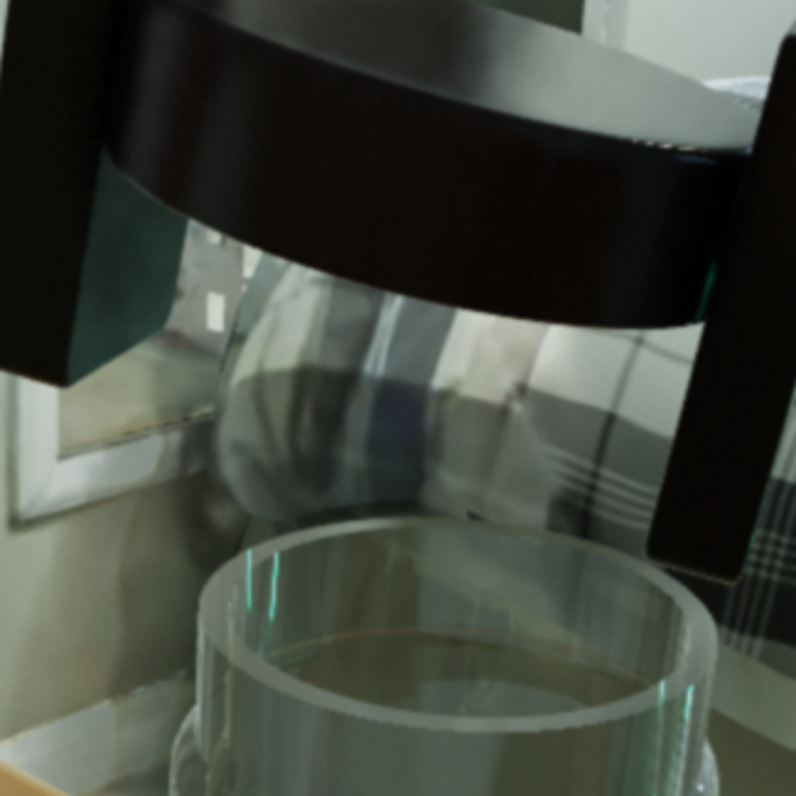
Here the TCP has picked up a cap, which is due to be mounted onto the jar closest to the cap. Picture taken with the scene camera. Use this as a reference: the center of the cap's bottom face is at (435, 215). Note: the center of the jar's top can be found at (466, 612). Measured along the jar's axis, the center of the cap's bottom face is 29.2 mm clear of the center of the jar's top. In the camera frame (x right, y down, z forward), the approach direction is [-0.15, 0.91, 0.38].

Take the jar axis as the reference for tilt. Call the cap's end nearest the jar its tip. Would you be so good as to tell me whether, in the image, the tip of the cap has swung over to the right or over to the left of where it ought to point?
It has swung 8° over to the left.

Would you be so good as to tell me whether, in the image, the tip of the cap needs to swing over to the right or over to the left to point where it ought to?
It needs to swing 8° over to the right.

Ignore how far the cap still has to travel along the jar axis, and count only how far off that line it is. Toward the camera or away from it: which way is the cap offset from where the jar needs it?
Away

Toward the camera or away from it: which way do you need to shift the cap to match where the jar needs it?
Toward
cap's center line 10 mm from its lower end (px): (465, 75)
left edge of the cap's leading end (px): (110, 134)
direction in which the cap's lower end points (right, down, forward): [-0.28, 0.89, 0.37]
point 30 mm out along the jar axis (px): (499, 219)
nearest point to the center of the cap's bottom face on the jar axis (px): (498, 231)
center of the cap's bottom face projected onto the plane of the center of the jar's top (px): (408, 592)
